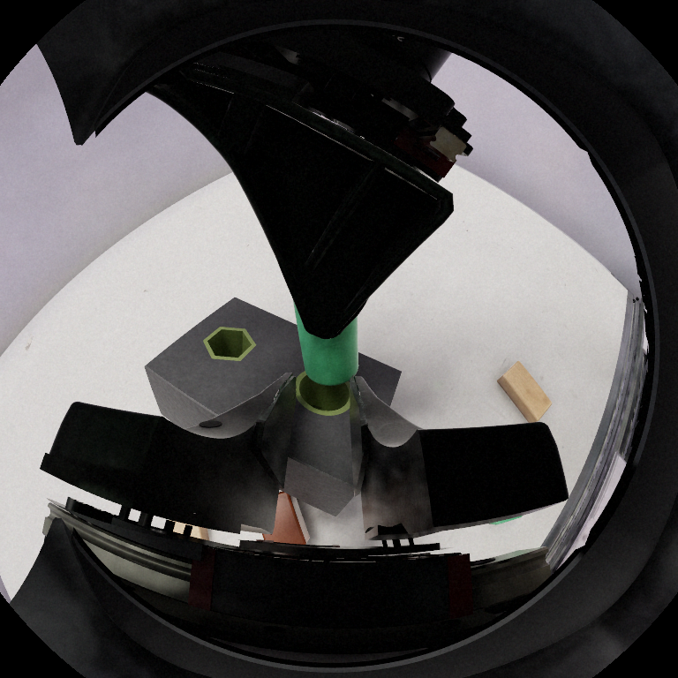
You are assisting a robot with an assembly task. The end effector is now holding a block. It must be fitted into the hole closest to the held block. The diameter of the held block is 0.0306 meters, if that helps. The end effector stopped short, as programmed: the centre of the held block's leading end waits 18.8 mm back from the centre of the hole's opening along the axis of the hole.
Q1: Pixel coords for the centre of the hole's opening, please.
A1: (324, 390)
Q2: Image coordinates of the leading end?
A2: (331, 367)
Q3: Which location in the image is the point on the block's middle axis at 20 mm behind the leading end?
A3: (329, 340)
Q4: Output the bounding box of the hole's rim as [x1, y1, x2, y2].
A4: [299, 371, 349, 410]
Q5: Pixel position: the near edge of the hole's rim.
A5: (318, 409)
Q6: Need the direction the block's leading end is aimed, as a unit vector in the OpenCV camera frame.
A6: [0.06, 0.79, 0.62]
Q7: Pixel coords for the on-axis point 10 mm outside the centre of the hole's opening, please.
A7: (327, 379)
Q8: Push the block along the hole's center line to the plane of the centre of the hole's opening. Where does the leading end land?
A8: (325, 388)
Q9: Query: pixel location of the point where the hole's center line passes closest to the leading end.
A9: (331, 369)
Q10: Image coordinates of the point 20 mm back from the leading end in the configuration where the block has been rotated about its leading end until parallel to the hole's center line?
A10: (339, 341)
